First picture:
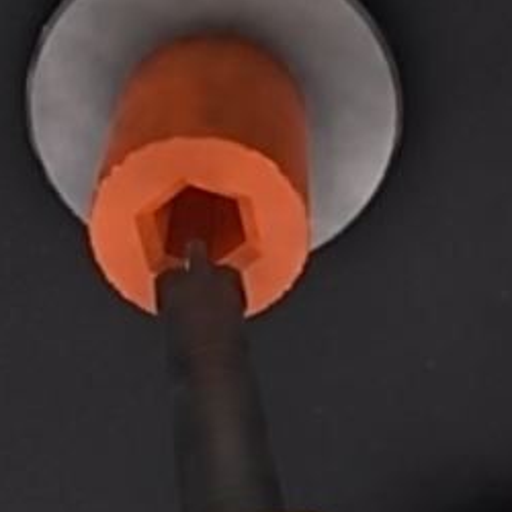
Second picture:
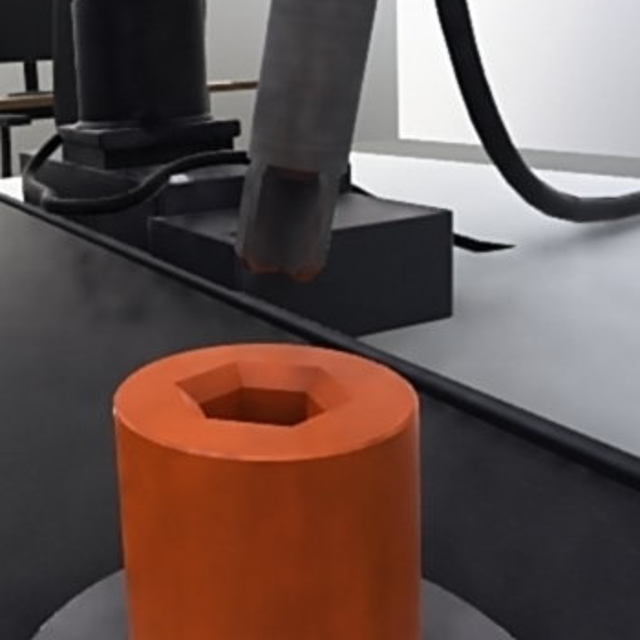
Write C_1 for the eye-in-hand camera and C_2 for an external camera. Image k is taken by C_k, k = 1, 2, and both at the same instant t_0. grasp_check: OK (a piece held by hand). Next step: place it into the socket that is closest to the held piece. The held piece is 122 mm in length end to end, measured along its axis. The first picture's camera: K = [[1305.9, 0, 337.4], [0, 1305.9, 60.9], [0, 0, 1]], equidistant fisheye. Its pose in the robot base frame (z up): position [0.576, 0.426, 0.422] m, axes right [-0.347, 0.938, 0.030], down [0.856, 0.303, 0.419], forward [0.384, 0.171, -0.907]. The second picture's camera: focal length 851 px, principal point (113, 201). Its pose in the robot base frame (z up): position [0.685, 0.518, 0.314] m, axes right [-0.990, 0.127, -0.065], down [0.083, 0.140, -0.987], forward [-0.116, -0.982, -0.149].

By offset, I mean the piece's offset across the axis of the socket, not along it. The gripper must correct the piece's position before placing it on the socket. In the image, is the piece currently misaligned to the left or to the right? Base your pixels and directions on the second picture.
To the right
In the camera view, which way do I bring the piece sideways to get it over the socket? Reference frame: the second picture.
To the left
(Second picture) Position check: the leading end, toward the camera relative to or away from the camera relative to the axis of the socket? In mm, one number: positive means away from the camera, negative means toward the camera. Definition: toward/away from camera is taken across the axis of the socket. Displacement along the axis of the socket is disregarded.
1
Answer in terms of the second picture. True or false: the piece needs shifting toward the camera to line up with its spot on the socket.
True
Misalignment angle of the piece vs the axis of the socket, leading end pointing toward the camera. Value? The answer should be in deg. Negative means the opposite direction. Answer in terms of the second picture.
-1
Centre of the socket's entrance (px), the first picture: (198, 235)
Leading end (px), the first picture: (196, 272)
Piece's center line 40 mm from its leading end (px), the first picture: (224, 462)
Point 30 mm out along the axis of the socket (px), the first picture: (182, 385)
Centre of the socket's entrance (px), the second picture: (261, 390)
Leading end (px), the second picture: (278, 269)
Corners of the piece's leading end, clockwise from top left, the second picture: (244, 252), (322, 267), (317, 287), (232, 270)
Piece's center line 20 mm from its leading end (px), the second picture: (314, 52)
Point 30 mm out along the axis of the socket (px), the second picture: (248, 69)
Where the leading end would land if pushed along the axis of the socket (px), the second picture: (283, 387)
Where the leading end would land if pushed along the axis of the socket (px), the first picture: (202, 220)
